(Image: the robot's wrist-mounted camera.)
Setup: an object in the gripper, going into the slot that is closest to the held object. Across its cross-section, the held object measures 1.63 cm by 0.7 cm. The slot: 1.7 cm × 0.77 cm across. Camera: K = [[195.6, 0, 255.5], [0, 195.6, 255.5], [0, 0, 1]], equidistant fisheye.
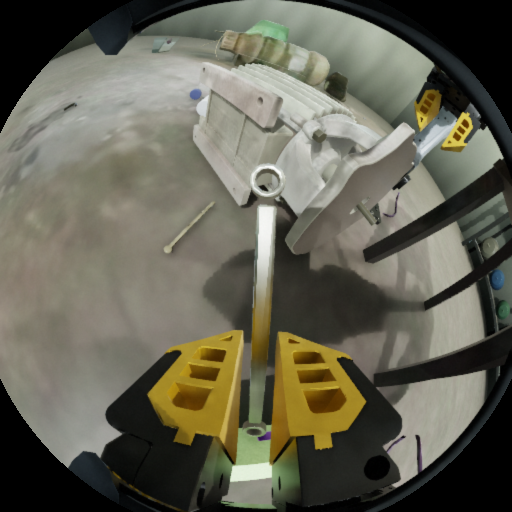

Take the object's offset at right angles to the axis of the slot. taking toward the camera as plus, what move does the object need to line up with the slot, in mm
-6 mm
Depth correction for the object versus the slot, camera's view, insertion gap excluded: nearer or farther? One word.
farther
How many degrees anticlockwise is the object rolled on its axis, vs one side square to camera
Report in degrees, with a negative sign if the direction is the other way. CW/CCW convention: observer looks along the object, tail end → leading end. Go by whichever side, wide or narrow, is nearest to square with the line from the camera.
0
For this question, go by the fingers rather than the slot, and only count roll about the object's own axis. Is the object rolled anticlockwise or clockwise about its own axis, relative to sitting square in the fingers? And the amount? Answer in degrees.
0 degrees
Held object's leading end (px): (254, 434)
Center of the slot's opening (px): (268, 435)
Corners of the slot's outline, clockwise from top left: (257, 433), (278, 430), (281, 437), (258, 440)
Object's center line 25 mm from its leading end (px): (255, 416)
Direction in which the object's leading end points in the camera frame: [-0.04, 0.99, 0.13]
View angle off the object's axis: 31 degrees
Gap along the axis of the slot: 11 mm
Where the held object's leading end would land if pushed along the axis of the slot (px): (253, 440)
